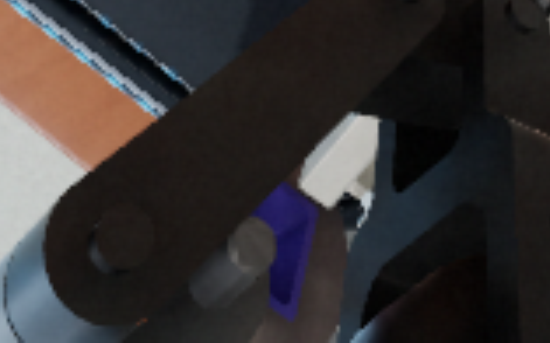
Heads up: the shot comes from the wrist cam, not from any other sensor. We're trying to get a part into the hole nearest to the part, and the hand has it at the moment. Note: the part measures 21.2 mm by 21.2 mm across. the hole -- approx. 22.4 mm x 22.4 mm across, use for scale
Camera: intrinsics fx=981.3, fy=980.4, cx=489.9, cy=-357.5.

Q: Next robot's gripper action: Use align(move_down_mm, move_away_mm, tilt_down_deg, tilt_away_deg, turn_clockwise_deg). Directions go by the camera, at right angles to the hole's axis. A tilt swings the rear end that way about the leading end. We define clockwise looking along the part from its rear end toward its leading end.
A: align(-3.0, 8.4, 11, 0, -6)
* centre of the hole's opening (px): [261, 227]
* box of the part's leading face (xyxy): [297, 110, 405, 251]
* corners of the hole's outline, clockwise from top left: [235, 152], [310, 211], [288, 308], [205, 245]
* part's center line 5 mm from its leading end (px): [369, 159]
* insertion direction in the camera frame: [-0.73, 0.64, 0.23]
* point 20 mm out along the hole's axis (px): [327, 178]
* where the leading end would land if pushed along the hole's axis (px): [243, 260]
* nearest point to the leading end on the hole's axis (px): [368, 147]
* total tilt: 11°
